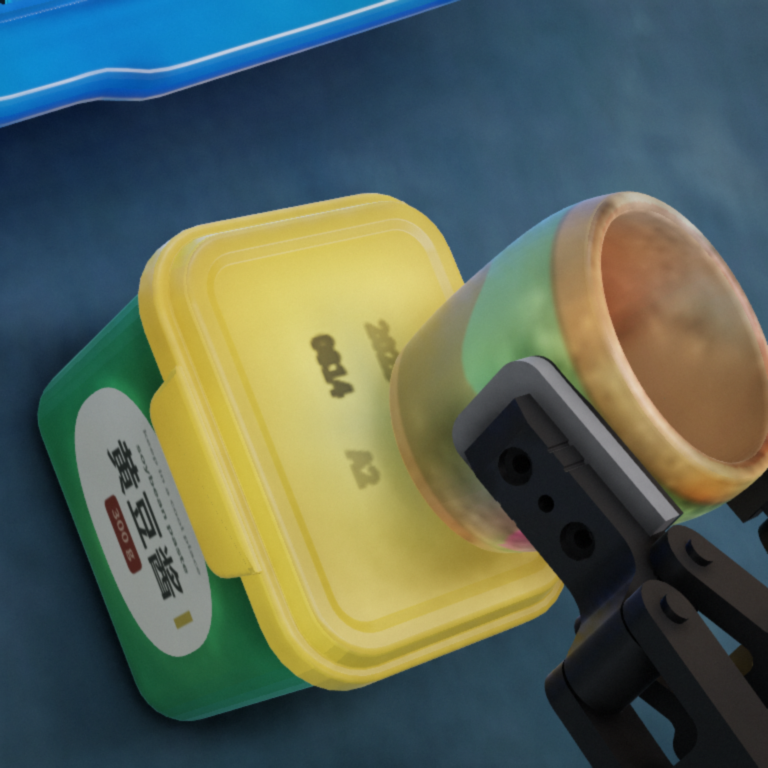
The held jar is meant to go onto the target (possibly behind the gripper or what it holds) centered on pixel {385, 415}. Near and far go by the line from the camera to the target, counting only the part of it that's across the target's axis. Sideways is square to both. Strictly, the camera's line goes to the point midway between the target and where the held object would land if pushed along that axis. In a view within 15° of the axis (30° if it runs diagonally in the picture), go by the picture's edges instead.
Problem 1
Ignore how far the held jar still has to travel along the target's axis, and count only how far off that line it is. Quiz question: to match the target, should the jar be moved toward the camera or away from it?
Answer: Toward it
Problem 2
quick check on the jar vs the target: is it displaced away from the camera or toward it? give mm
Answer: away from the camera, 9.7 mm
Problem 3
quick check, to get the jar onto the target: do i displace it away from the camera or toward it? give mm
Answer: toward the camera, 9.7 mm
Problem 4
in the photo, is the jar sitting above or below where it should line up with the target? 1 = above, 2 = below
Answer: 2
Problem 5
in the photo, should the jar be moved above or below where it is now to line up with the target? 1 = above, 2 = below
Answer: 1
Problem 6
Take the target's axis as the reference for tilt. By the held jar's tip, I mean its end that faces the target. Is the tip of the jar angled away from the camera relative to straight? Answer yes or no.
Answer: no
